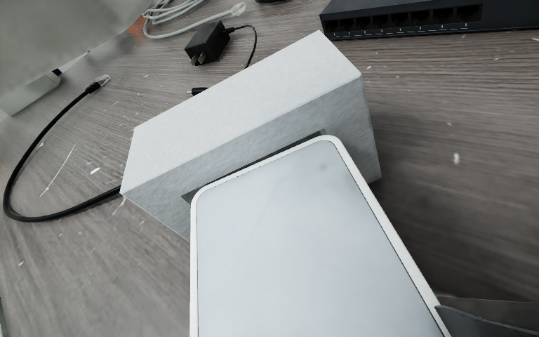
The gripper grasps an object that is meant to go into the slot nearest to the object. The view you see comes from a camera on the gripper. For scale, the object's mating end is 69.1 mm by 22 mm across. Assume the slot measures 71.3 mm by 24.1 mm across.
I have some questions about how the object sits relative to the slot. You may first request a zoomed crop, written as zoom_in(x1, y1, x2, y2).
zoom_in(80, 17, 400, 337)
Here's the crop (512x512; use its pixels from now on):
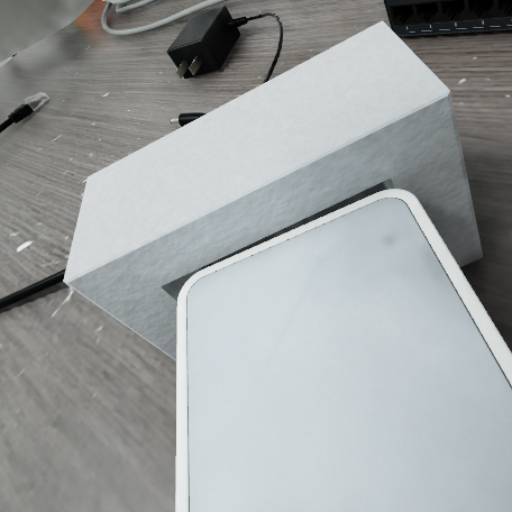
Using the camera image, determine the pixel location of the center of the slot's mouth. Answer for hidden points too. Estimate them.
[288, 259]
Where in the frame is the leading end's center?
[301, 254]
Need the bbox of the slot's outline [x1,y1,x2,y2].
[160, 177, 411, 326]
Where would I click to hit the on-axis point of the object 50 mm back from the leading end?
[346, 420]
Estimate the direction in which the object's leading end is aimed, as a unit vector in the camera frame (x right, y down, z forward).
[-0.19, -0.68, 0.71]
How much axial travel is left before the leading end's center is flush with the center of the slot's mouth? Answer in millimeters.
0.8 mm
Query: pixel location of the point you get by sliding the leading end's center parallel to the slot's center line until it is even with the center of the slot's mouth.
[300, 252]
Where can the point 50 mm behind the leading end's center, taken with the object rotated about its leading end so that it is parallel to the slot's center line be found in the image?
[348, 420]
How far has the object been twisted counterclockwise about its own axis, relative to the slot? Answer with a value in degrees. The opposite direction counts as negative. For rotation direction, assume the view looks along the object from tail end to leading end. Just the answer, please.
-1.6
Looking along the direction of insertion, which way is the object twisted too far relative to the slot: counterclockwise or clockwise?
clockwise
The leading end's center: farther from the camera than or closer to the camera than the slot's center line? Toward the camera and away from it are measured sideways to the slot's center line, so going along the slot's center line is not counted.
closer
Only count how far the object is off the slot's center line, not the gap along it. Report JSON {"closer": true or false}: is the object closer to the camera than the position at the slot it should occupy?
{"closer": true}
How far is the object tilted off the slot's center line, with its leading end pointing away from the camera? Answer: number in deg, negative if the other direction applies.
0.4
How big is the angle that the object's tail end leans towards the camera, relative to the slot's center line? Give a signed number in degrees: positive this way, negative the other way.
0.4
